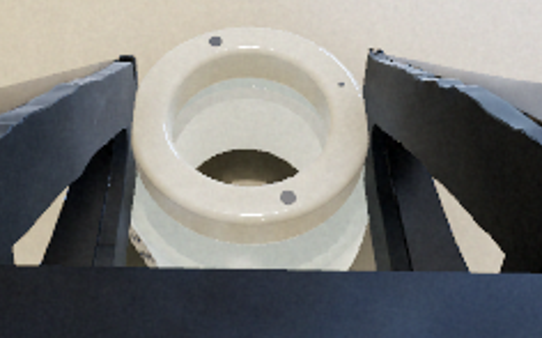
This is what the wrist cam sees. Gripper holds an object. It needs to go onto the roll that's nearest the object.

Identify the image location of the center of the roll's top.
(247, 158)
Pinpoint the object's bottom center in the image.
(248, 140)
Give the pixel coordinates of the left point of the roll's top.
(122, 154)
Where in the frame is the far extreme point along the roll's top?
(250, 61)
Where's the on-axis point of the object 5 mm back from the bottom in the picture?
(248, 123)
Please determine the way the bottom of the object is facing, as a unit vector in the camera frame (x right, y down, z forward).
[0.05, 0.63, 0.78]
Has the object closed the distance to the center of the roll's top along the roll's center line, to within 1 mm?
no
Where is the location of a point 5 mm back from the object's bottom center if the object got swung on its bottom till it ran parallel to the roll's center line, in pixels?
(248, 124)
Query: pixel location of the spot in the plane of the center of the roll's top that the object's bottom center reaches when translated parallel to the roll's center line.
(248, 149)
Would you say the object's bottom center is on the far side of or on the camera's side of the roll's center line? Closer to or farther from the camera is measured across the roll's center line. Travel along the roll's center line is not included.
far side
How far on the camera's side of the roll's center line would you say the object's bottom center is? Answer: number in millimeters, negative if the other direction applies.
-2
